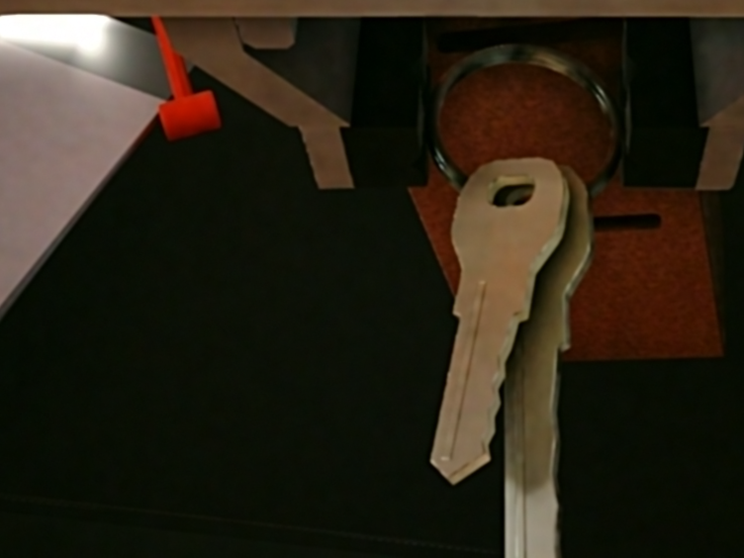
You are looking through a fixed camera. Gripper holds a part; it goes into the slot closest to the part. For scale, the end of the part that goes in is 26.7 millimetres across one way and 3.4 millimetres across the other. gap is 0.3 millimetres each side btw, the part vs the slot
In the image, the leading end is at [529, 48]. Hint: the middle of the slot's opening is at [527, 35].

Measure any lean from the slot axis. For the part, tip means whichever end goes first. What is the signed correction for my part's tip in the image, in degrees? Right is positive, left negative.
3.7°
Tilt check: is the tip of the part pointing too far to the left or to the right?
left
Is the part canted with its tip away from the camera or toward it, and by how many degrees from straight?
Tip toward the camera, 9.6°
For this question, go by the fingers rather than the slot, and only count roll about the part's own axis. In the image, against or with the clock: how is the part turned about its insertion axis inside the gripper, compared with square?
with the clock
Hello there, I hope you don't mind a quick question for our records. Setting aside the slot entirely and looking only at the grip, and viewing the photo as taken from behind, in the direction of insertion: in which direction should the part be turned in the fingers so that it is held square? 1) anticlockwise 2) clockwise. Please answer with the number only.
1
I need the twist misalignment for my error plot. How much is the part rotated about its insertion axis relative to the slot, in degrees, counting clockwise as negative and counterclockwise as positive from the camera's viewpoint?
-20.5°
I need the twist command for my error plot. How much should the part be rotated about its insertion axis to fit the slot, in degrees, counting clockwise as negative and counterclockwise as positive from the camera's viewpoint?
20.5°
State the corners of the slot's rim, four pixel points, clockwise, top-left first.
[431, 33], [621, 15], [625, 36], [439, 54]
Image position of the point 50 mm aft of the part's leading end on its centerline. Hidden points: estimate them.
[510, 386]
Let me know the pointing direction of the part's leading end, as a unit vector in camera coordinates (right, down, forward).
[0.06, -0.85, 0.52]
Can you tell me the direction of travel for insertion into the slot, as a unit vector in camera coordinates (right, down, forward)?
[0.11, -0.75, 0.65]
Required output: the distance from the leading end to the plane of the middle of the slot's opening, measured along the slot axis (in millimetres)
2.7 mm
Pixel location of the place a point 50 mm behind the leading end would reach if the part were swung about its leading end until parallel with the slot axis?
[488, 350]
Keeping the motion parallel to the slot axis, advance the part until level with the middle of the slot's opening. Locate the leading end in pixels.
[531, 35]
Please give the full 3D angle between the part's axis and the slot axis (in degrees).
10.3°
